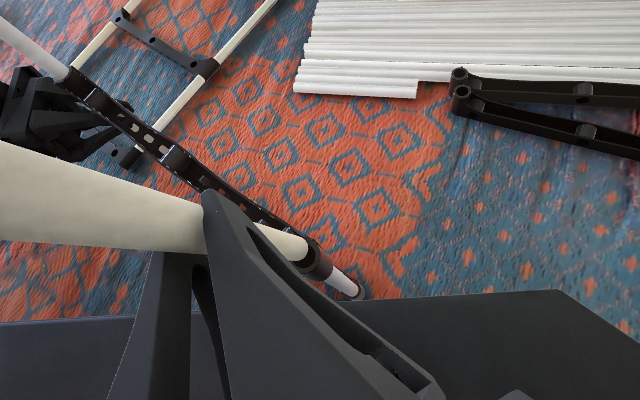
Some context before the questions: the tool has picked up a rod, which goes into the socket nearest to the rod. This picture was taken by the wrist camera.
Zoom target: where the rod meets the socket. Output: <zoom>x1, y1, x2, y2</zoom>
<zoom>260, 190, 360, 290</zoom>
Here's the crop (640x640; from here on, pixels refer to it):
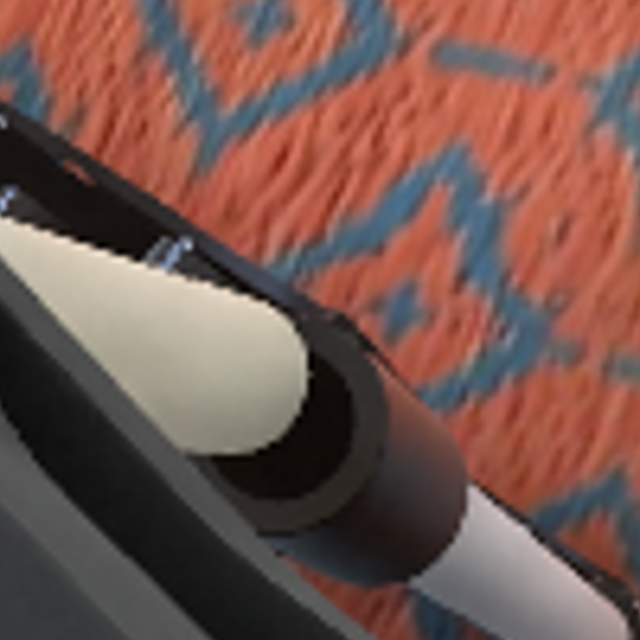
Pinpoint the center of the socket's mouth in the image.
(280, 423)
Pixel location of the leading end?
(232, 374)
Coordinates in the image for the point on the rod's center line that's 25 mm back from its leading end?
(137, 356)
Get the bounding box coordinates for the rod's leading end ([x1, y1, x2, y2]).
[158, 297, 307, 453]
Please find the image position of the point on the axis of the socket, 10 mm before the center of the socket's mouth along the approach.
(245, 399)
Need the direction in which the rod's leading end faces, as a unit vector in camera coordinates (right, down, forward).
[0.22, 0.19, 0.96]
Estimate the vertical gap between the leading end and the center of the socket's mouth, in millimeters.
5 mm
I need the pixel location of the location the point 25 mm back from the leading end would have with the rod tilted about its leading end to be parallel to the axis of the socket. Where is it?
(131, 301)
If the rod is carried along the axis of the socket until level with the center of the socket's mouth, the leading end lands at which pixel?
(249, 386)
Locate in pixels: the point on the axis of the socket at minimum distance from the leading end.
(264, 412)
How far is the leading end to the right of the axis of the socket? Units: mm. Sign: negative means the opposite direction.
-3
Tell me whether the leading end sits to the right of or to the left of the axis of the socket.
left
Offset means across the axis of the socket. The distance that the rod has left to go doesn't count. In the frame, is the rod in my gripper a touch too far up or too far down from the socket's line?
up
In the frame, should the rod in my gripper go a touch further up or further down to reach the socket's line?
down
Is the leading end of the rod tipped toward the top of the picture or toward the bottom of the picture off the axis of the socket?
up
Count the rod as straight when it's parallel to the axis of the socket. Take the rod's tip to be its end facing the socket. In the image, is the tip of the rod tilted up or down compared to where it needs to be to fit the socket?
up
